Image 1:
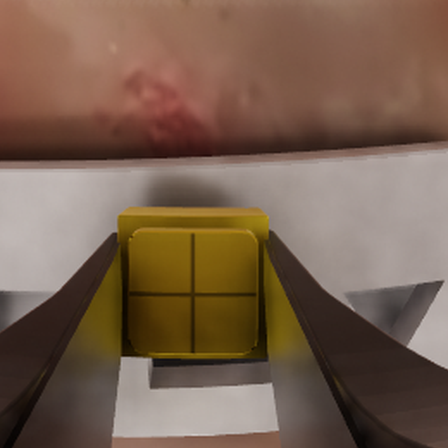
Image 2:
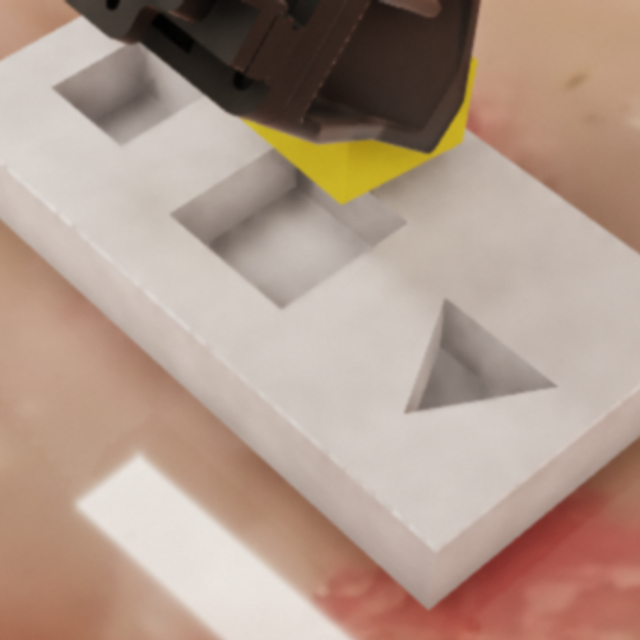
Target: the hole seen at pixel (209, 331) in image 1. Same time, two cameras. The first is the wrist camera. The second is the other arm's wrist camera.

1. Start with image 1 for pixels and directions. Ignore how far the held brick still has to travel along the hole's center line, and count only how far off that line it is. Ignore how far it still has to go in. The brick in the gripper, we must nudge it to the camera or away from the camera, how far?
Away from the camera, 19.4 mm.

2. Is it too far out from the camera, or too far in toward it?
Too far in toward the camera, 19.4 mm.

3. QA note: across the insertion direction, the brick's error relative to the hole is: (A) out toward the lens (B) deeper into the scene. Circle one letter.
A

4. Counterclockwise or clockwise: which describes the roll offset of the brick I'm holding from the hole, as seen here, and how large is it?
Clockwise, 3°.

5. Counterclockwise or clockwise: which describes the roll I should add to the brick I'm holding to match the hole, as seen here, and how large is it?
Counterclockwise, 3°.

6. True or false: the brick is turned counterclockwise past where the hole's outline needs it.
False

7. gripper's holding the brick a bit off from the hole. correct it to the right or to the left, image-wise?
to the right

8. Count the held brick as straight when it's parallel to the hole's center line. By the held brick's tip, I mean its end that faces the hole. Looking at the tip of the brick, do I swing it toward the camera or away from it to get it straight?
Toward

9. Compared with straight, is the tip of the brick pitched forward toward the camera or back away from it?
The tip is pitched back away from the camera.
